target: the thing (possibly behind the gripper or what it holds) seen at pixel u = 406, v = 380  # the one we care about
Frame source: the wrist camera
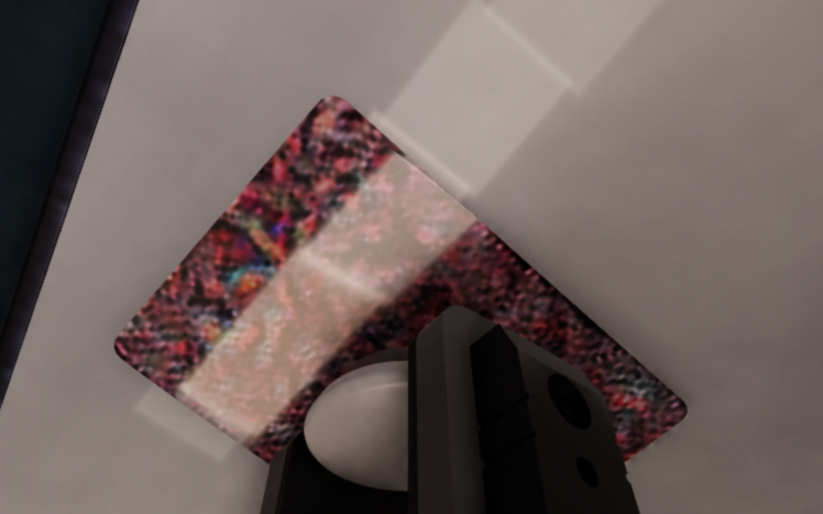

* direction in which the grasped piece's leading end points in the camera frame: [0.00, -0.65, 0.76]
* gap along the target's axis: 8.8 mm
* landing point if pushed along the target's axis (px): [408, 359]
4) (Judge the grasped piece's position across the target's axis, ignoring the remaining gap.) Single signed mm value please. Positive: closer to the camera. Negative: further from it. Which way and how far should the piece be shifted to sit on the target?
-3.9
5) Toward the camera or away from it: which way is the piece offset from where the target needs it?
Toward
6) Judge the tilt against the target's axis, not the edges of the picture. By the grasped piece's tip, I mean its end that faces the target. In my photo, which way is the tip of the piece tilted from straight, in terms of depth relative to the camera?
Toward the camera
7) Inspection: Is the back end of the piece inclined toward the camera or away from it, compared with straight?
The back end is inclined 22° away from the camera.
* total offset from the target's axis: 3.9 mm
